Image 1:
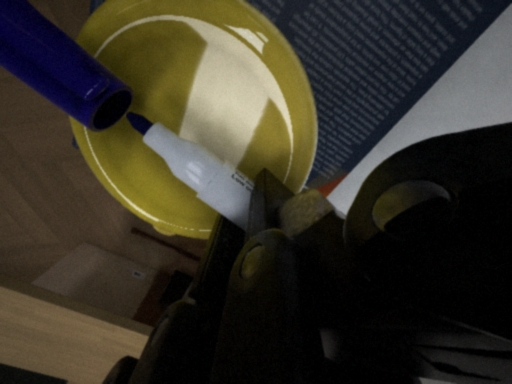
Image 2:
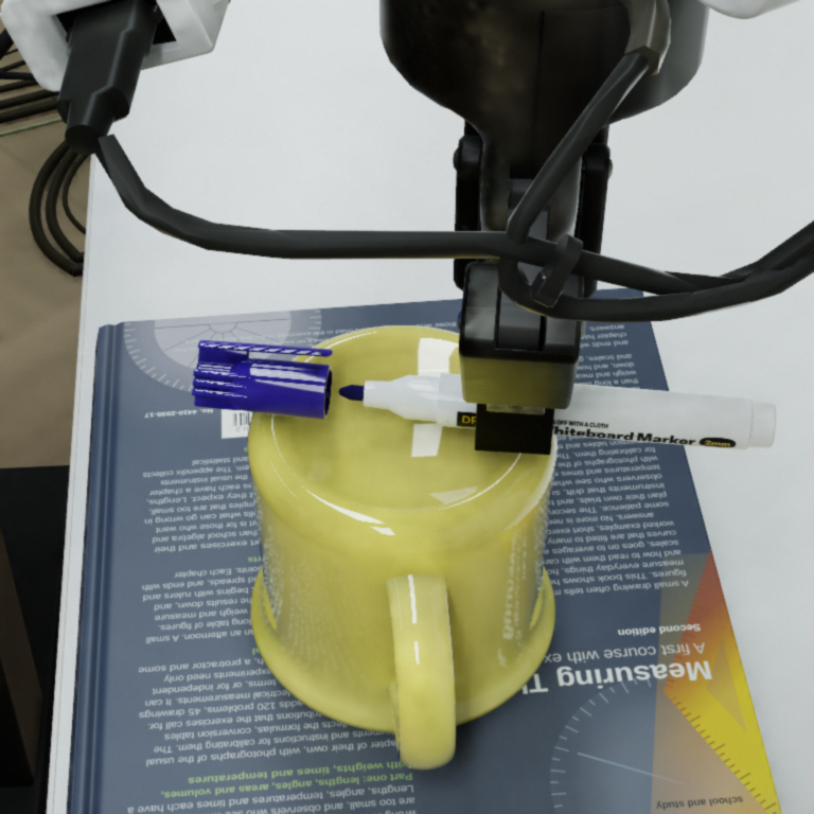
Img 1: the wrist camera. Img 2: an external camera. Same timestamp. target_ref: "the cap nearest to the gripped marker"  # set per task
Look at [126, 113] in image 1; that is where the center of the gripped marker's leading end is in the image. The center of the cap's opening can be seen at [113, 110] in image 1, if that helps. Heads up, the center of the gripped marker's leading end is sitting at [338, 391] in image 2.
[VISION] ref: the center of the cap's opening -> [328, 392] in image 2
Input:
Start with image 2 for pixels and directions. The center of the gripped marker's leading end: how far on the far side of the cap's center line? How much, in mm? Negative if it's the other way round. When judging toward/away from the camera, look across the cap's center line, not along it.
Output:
1.5

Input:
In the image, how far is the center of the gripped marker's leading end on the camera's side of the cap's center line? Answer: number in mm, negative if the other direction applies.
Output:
-1.5

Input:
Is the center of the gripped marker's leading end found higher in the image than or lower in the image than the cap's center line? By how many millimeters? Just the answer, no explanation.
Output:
Higher, 0.6 mm

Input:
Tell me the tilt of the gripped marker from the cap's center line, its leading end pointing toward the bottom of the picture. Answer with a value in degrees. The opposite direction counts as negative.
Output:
1

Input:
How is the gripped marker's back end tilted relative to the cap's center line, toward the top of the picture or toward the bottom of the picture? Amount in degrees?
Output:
Up, 1°

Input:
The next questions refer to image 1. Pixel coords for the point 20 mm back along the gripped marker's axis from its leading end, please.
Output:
[188, 160]

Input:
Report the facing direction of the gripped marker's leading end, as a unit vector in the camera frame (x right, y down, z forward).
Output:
[-0.74, -0.60, -0.30]

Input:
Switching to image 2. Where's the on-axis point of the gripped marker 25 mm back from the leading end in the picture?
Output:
[426, 398]

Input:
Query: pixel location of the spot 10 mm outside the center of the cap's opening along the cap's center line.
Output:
[363, 395]

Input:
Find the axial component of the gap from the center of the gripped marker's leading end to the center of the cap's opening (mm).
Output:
2.7 mm

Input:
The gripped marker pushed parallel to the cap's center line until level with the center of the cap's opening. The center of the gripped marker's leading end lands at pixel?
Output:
[328, 390]

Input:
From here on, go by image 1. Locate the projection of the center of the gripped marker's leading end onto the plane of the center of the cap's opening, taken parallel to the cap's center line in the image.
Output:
[117, 105]

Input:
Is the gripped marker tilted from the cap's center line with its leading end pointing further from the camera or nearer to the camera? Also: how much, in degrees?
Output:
Further, 1°
